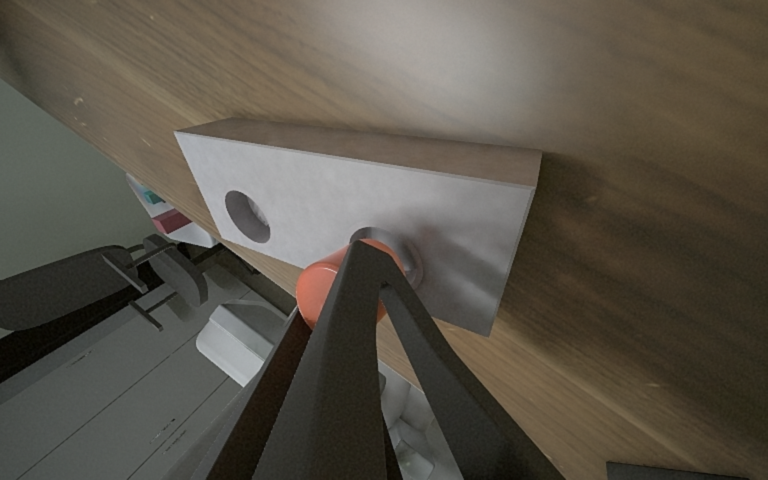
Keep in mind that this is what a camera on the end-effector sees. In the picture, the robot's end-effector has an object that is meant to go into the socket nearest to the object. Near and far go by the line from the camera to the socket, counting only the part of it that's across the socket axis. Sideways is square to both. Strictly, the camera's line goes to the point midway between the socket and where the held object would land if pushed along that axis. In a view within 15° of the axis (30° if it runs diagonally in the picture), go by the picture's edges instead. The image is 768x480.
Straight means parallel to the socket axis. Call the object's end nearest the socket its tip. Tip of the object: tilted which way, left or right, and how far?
8° to the right
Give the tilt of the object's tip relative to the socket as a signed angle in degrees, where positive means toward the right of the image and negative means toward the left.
+8°
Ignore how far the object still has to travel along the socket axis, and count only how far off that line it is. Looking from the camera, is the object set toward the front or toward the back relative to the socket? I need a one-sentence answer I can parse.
It is set toward the front.
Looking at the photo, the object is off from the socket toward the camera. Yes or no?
Yes
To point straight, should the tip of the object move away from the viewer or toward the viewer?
toward
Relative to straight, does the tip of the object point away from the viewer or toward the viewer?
away
